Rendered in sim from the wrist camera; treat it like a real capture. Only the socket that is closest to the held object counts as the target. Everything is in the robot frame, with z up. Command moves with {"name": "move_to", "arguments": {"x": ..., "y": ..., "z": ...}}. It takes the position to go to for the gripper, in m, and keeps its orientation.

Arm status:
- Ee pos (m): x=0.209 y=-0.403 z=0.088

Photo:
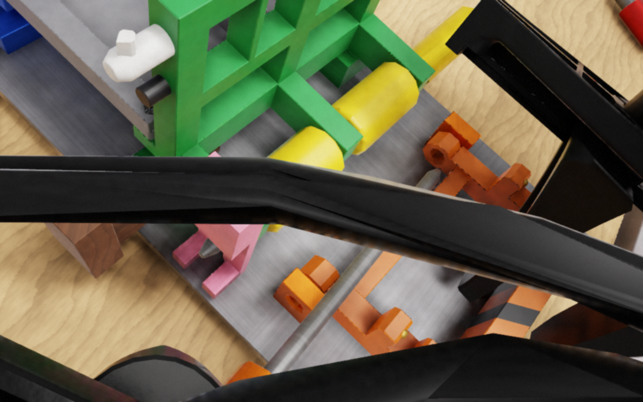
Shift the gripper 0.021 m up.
{"name": "move_to", "arguments": {"x": 0.209, "y": -0.403, "z": 0.109}}
